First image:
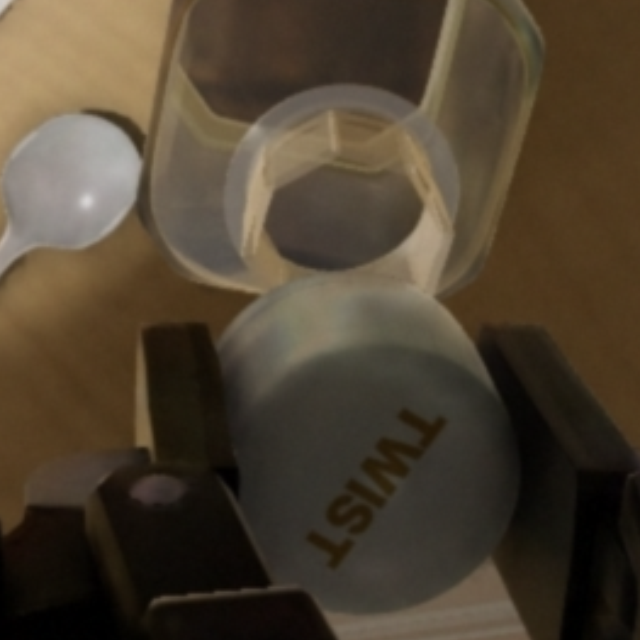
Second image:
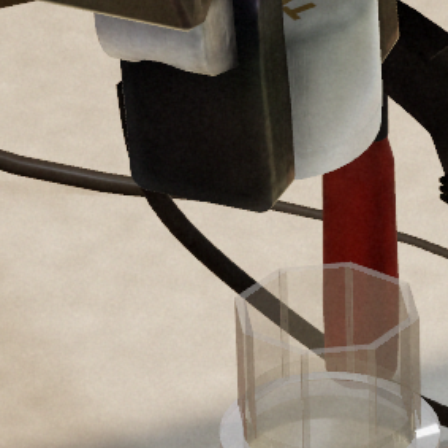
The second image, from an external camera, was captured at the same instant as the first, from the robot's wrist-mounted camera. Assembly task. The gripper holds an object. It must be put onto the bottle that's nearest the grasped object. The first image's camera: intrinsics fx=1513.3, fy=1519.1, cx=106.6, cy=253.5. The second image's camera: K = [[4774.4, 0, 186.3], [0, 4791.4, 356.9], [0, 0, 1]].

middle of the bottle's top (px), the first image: [346, 247]
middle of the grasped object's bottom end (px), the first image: [337, 405]
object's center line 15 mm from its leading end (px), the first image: [359, 459]
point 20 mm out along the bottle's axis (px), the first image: [354, 306]
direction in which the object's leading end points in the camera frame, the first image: [0.00, -0.27, 0.96]
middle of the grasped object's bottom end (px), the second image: [268, 114]
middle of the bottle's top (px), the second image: [326, 307]
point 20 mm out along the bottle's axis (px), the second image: [323, 181]
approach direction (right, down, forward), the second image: [0.04, 0.86, 0.51]
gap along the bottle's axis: 27.8 mm
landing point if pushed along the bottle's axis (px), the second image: [273, 290]
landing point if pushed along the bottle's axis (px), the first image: [329, 311]
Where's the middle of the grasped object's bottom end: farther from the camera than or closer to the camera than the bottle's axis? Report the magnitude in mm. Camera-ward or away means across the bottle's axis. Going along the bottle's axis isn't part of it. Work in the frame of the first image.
8.4 mm farther
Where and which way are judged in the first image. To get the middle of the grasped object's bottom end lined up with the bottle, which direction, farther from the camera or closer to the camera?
closer
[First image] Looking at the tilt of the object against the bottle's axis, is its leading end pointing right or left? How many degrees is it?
6 degrees left
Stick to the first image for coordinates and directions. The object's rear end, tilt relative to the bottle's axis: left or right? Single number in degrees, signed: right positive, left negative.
6
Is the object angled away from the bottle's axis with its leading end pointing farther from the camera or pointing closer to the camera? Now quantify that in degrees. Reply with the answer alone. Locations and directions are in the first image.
3 degrees farther
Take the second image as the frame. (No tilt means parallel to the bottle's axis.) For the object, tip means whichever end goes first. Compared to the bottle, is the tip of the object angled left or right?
Left.
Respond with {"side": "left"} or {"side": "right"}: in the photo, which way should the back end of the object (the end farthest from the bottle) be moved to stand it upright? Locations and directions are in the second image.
{"side": "left"}
